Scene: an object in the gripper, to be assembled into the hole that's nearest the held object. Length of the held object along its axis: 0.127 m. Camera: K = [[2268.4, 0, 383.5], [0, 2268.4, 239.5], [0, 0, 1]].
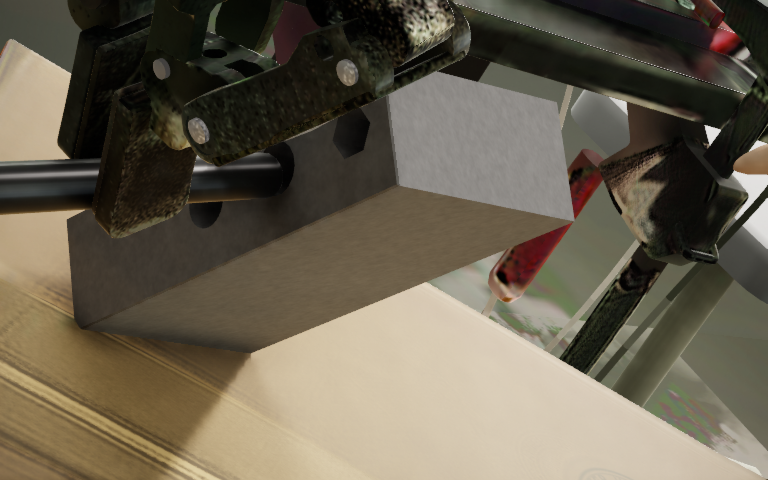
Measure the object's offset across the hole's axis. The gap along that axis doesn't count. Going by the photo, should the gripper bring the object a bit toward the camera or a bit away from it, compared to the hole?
A bit toward the camera, 0.9 mm.
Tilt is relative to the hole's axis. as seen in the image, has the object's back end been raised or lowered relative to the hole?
it's been lowered.
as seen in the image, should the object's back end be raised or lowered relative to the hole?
it should be raised.
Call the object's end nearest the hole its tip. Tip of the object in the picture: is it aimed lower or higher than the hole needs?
higher
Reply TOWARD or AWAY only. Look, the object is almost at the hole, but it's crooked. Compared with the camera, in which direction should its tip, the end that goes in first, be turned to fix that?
TOWARD
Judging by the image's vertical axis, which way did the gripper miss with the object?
Down
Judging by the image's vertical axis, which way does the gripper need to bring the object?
Up
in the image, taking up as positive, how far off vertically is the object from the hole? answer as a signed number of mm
-2.0 mm
